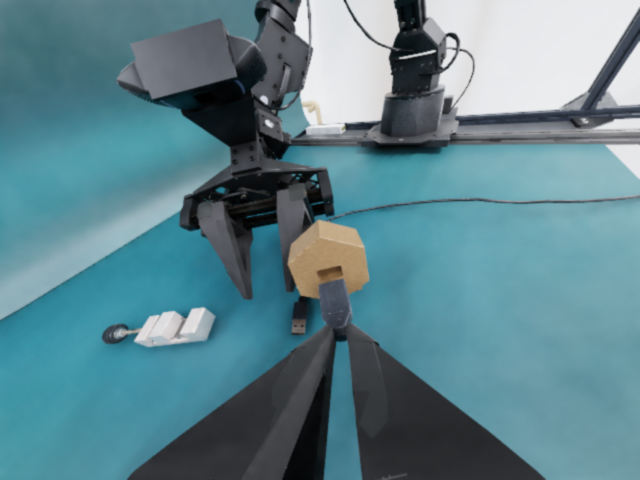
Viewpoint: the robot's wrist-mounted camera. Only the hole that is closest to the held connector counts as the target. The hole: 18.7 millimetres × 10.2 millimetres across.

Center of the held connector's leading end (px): (332, 284)
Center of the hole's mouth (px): (330, 273)
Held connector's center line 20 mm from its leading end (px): (337, 312)
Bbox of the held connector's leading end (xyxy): [317, 277, 346, 291]
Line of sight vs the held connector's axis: 53 degrees
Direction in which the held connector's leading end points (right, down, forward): [-0.09, -0.62, 0.78]
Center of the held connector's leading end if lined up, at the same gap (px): (332, 288)
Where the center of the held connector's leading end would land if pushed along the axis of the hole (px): (330, 270)

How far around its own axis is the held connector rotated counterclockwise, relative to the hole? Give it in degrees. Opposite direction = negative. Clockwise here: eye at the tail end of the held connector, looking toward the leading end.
1

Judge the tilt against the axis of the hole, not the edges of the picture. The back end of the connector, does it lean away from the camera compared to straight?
Yes

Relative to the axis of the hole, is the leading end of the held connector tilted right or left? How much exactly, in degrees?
1 degree left

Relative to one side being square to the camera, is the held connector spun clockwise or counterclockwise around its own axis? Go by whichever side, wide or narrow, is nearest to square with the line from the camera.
Counterclockwise

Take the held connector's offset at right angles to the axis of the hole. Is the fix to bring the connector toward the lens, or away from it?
Away from the lens, 3 mm.

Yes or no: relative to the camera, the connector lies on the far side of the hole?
No
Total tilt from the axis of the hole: 9 degrees
